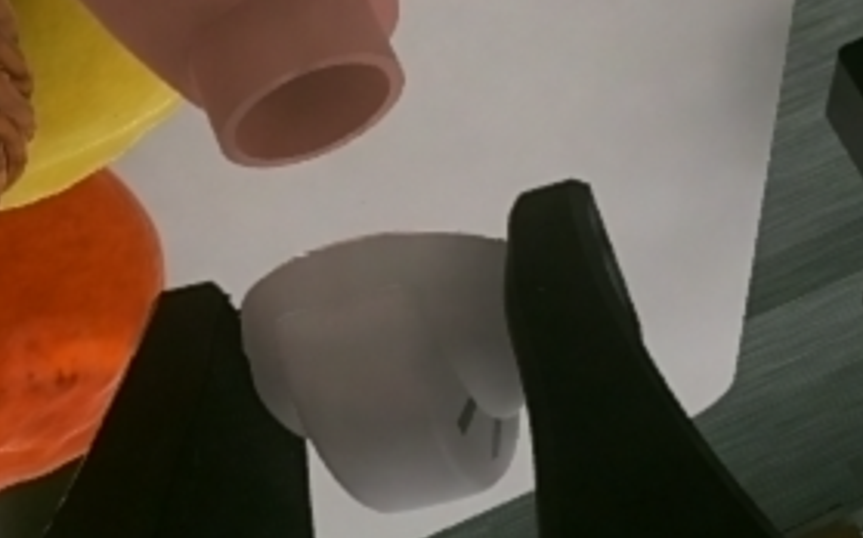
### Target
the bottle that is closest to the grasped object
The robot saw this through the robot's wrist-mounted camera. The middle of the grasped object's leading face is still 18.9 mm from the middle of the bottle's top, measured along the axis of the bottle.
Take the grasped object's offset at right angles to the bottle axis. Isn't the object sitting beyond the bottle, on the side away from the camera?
Yes
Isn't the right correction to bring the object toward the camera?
Yes
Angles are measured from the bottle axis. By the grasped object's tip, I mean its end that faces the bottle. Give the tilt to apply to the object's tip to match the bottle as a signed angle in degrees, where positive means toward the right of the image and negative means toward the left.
-16°
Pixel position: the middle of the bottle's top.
(313, 112)
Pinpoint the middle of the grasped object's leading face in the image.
(394, 289)
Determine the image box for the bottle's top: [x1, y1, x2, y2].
[220, 52, 404, 168]
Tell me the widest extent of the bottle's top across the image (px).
201 px
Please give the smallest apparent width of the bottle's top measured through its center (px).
90 px
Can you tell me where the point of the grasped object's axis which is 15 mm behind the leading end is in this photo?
(414, 450)
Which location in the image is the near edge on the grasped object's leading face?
(369, 229)
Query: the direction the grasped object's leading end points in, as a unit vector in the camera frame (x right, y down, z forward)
[-0.10, -0.85, 0.52]
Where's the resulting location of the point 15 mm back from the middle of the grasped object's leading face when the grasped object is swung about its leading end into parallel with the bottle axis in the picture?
(460, 438)
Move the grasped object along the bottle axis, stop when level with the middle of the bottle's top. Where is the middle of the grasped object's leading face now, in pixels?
(318, 119)
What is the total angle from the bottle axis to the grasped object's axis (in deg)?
16 deg
